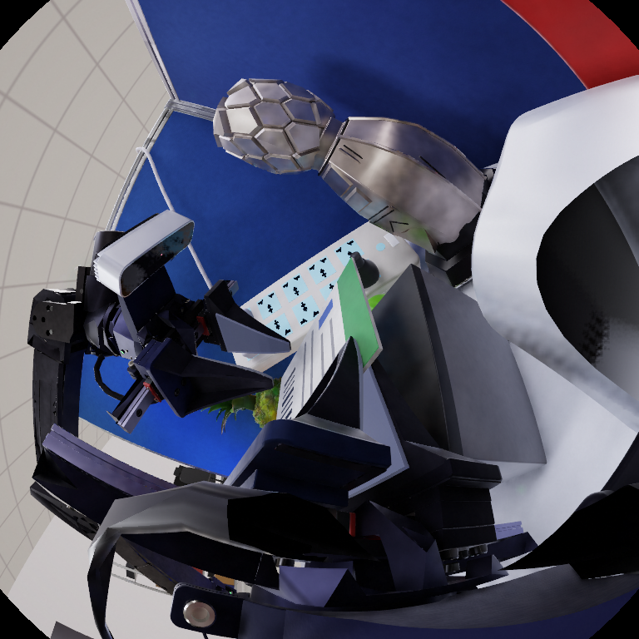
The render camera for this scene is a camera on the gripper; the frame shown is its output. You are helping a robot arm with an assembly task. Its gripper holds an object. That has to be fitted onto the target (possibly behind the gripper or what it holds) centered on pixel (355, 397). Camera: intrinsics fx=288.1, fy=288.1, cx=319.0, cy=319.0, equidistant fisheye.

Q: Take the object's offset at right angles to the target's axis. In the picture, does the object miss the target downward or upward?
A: It misses upward in the picture.
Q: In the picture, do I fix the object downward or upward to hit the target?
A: Fix it downward in the picture.
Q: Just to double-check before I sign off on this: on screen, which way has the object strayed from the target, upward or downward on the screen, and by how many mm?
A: Upward, 8 mm
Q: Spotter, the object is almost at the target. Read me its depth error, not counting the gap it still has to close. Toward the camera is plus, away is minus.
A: +11 mm
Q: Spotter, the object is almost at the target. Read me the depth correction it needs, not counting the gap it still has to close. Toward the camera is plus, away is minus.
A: -11 mm
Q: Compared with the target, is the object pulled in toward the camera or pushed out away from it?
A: Pulled in
